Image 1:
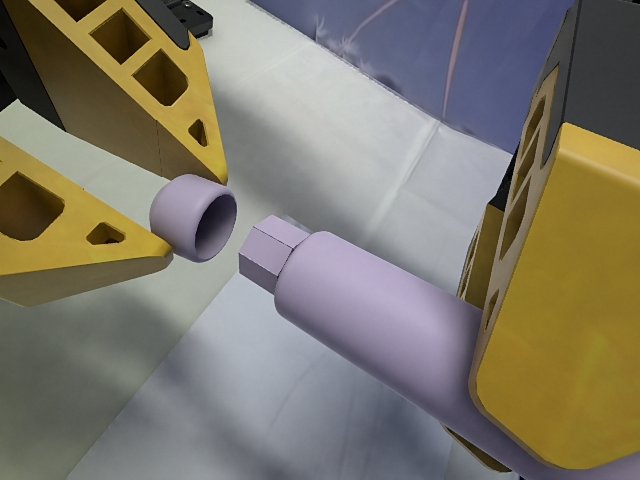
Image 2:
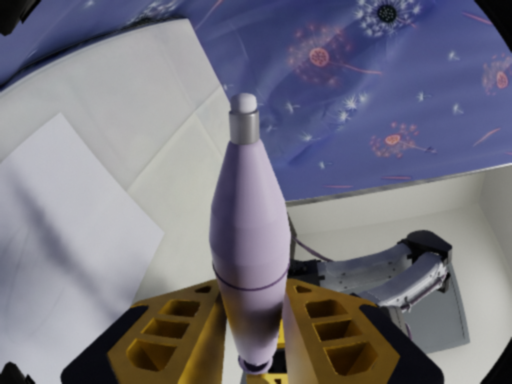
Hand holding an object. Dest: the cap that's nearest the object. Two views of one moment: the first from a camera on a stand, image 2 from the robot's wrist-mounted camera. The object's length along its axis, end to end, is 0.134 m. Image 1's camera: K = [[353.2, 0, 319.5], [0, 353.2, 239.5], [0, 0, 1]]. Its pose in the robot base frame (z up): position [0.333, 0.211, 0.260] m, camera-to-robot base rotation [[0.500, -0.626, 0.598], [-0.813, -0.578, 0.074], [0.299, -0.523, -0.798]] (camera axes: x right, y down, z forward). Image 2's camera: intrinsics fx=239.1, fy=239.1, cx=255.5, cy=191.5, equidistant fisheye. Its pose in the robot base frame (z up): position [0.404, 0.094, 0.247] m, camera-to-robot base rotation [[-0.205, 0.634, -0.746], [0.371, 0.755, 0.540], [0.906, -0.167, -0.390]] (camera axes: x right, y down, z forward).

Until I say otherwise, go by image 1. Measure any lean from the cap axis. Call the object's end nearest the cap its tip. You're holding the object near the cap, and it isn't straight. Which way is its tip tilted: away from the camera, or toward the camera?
away

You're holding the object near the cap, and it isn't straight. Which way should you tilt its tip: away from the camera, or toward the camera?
toward

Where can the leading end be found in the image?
(262, 246)

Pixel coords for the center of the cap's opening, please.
(216, 226)

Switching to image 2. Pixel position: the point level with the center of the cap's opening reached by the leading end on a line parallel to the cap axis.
(260, 355)

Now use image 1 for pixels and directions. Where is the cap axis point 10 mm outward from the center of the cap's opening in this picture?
(249, 240)

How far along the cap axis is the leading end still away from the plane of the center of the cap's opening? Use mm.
15.5 mm

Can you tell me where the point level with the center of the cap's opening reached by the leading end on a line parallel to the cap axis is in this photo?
(208, 224)

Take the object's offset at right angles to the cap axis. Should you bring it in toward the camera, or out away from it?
Out away from it

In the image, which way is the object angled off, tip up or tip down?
Tip up

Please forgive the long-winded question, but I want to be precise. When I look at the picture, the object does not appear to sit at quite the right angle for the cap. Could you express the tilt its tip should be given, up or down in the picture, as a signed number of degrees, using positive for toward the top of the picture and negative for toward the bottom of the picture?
-7°

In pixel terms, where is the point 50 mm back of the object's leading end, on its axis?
(464, 363)

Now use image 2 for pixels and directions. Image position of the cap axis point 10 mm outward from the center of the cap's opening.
(251, 357)

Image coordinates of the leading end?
(256, 353)

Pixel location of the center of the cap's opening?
(253, 358)

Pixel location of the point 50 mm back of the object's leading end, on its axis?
(254, 318)
